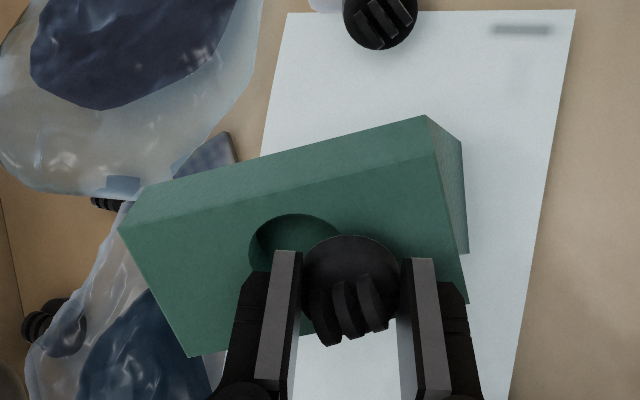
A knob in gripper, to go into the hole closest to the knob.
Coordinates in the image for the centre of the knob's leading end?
(349, 275)

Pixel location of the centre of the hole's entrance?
(298, 257)

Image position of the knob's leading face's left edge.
(298, 271)

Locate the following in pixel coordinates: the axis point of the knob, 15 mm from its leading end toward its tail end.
(349, 313)

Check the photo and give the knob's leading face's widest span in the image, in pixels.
101

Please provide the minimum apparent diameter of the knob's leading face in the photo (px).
81

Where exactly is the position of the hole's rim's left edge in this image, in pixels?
(248, 252)

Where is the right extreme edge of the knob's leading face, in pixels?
(399, 280)

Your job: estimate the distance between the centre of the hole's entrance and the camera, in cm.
15.7 cm

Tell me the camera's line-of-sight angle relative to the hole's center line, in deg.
36

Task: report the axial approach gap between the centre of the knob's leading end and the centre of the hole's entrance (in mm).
4

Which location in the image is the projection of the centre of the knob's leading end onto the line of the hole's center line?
(297, 266)

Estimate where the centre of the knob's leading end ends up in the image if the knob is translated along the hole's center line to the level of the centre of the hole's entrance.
(349, 266)

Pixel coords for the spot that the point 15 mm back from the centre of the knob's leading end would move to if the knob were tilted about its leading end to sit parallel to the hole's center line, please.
(348, 312)

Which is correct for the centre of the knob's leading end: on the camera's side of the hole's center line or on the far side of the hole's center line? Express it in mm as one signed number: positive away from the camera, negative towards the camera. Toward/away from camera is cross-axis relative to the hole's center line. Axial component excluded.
1

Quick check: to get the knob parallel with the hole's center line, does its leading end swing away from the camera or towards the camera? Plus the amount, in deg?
0°

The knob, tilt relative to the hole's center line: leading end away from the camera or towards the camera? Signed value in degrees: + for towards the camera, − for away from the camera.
0

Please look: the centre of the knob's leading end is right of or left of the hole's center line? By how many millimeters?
14 mm right

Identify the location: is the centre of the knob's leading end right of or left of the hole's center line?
right

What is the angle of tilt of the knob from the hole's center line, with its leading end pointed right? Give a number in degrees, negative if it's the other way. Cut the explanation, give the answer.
-1
